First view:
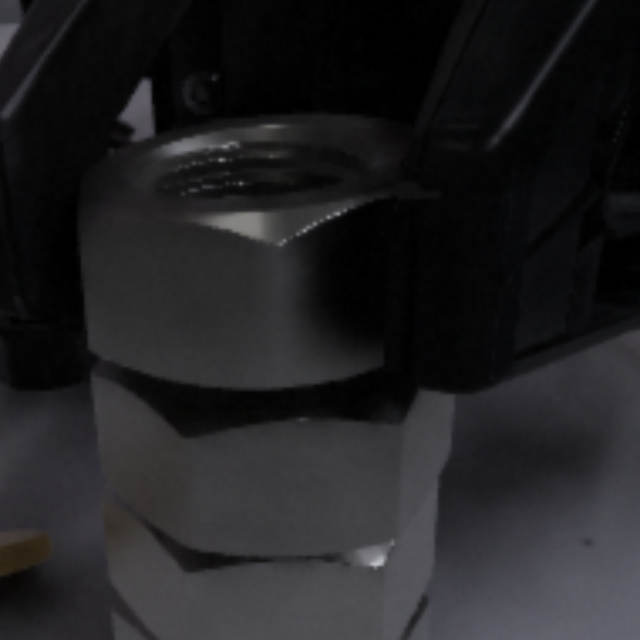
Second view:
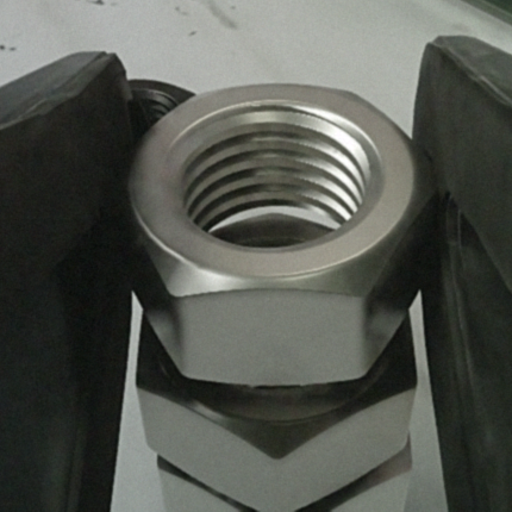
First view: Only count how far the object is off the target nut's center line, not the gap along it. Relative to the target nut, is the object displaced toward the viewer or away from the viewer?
Toward the viewer
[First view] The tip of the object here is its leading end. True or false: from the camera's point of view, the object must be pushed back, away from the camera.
True
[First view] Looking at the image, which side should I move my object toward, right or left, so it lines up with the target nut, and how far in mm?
Right, 1 mm
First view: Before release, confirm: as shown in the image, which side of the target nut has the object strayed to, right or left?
Left
